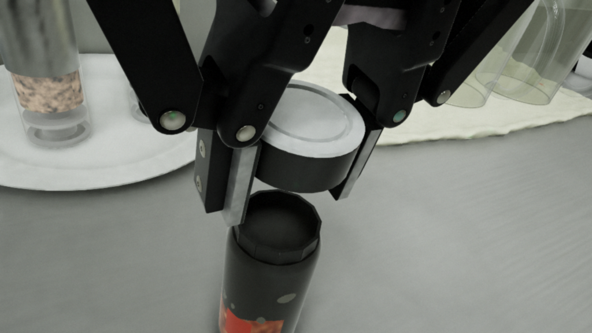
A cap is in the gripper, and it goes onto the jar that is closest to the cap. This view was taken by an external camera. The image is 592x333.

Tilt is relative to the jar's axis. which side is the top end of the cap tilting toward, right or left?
right

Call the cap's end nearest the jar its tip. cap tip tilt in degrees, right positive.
-4

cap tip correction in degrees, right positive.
4

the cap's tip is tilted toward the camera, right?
no

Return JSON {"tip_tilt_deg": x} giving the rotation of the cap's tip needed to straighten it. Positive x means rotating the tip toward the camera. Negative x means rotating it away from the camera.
{"tip_tilt_deg": 4}

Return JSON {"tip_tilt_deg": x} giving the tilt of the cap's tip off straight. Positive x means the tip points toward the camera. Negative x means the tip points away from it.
{"tip_tilt_deg": -4}
